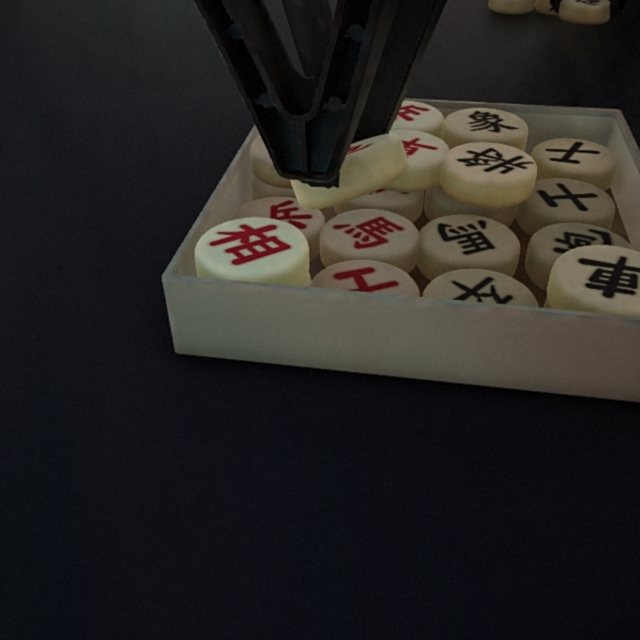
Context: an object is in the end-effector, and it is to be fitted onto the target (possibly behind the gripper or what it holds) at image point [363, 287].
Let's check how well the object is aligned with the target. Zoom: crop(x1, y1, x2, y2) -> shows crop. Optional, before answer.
crop(230, 110, 500, 380)
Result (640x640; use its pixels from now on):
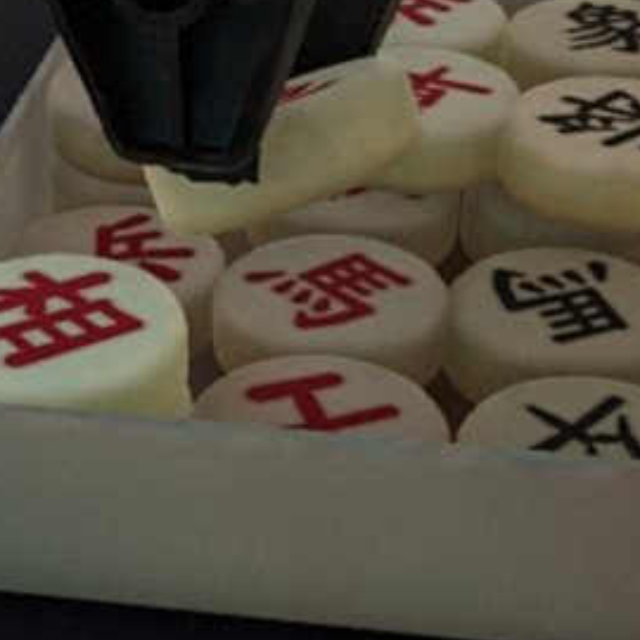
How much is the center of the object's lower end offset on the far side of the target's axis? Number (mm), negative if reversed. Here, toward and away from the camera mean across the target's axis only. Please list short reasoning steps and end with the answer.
Leading end at [298, 190], target at [316, 419]
Gap along the axis ≈ 19.4 mm
Pushed straight on, it lands at [293, 359]
Its miss has a component of 59.9 px further from the camera
Scale that way ≈ 5.54 px/mm
Offset = 59.9 / 5.54 = 10.8 mm
So: 10.8
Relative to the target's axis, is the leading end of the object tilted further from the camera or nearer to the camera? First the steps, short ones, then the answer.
If it were straight, the object would be seen about 63° from end-on
It's seen about 82° from end-on
Its tail end leans 82 - 63 = 19° further from the camera, so its leading end points nearer to the camera
So: nearer
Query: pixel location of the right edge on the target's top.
[448, 423]
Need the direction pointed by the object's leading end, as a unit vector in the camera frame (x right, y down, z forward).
[0.35, 0.89, 0.30]
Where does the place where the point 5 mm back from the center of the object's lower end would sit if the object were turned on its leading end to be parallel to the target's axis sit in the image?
[299, 143]
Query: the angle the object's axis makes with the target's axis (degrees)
27°
